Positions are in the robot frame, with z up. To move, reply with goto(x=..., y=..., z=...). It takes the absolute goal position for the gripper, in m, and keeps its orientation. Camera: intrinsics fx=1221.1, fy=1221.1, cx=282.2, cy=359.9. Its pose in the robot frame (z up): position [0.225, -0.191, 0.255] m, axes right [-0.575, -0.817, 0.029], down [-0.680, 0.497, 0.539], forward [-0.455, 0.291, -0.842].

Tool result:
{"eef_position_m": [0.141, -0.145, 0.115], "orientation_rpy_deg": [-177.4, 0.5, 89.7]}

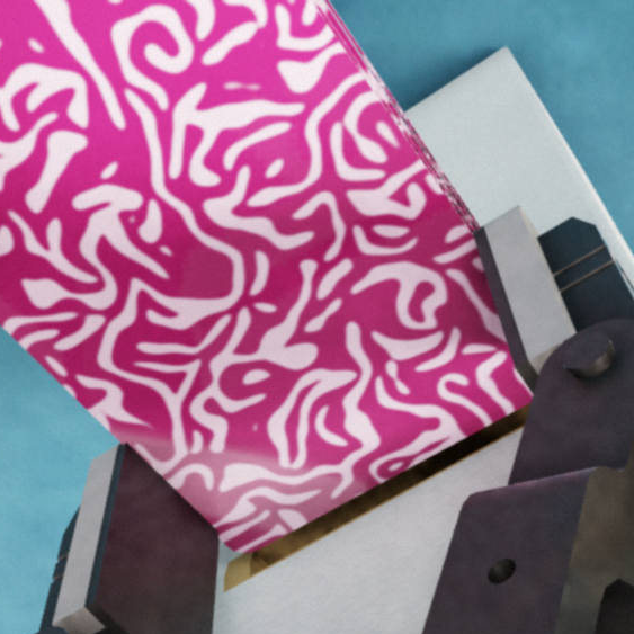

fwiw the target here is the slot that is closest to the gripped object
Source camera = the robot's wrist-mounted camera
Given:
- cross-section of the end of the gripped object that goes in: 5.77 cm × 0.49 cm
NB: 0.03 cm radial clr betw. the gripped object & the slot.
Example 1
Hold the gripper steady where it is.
goto(x=0.141, y=-0.145, z=0.115)
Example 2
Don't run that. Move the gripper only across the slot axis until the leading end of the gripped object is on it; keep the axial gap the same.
goto(x=0.141, y=-0.145, z=0.115)
